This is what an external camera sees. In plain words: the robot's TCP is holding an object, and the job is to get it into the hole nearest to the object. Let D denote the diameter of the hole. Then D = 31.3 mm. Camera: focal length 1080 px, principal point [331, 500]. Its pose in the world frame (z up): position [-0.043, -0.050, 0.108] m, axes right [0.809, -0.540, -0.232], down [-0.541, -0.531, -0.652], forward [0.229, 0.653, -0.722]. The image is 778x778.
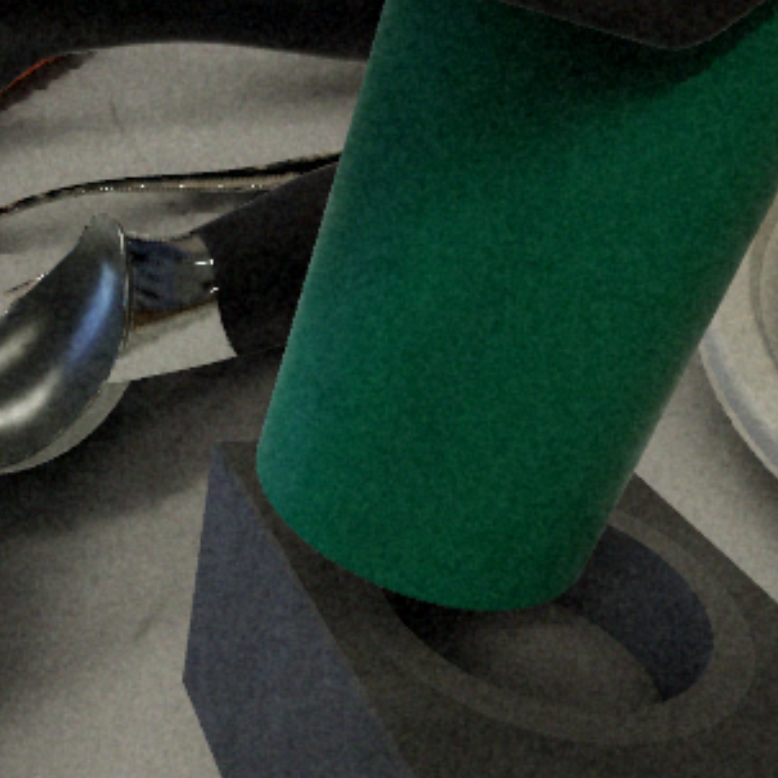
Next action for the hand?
Tilt the object's back end 6.0 degrees left, pivoting on its leading end. Shift the object 12.5 mm right and 4.8 mm to the far side. Then guide it straight in.
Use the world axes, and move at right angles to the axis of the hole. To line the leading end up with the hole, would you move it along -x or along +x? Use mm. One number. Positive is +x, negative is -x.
10.4
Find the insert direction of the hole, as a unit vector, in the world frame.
[-0.46, 0.00, -0.89]
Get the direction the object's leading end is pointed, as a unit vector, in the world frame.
[-0.54, 0.07, -0.84]
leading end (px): [421, 499]
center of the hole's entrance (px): [543, 588]
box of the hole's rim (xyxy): [377, 494, 712, 709]
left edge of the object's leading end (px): [263, 436]
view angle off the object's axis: 59.9 degrees
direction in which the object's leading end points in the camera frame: [-0.27, 0.80, 0.53]
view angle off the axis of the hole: 56.3 degrees
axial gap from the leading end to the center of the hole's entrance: 8.2 mm
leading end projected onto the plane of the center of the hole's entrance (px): [401, 575]
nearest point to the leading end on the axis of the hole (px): [569, 514]
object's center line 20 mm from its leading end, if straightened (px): [477, 281]
